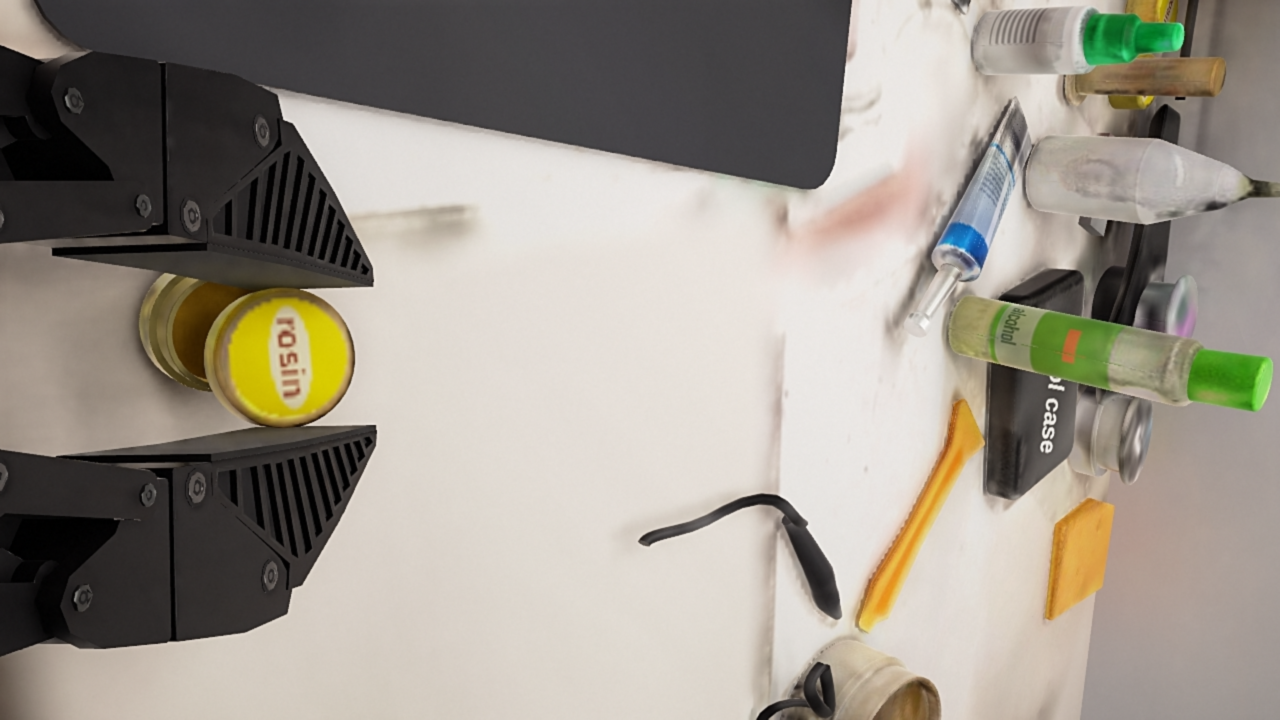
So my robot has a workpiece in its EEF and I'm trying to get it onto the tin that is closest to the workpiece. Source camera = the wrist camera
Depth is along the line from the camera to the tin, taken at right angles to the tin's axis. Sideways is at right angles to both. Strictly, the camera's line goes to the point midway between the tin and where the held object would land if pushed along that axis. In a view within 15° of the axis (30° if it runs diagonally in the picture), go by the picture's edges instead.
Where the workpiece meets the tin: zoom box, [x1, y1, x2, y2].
[50, 210, 400, 560]
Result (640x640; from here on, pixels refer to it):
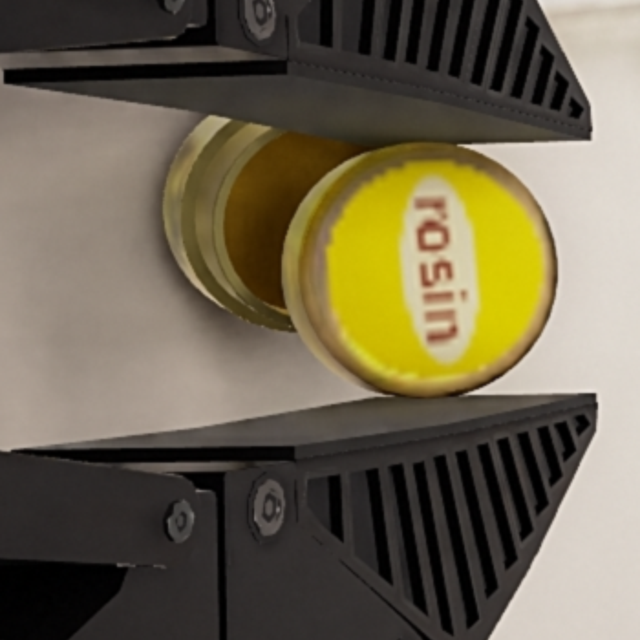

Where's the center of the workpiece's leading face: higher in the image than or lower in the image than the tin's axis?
Lower

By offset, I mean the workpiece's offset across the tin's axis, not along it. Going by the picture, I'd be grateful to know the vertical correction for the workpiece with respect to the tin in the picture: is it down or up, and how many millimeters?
Up, 1.0 mm

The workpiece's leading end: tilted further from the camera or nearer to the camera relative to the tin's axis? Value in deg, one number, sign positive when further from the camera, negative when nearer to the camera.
9

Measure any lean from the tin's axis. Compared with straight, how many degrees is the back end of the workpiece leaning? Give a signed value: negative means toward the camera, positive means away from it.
-9°

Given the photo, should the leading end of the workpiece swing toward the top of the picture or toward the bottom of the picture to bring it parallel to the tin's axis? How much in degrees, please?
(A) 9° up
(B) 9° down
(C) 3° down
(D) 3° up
A

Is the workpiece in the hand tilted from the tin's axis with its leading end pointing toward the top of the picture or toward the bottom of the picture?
Down

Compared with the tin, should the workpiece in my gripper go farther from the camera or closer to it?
It should go closer to the camera.

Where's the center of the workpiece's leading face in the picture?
(414, 271)

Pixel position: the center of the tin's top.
(330, 222)

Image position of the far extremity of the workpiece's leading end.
(526, 319)

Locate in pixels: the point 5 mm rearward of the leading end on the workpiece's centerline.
(429, 270)

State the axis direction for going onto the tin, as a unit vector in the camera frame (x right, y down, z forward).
[-0.67, -0.19, 0.71]

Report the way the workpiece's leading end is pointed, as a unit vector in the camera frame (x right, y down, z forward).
[-0.64, 0.02, 0.77]

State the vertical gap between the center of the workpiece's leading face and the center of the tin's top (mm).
10.8 mm

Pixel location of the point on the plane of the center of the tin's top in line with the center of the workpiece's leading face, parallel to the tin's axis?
(379, 254)

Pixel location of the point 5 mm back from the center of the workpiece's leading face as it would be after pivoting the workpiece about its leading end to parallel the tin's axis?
(431, 279)
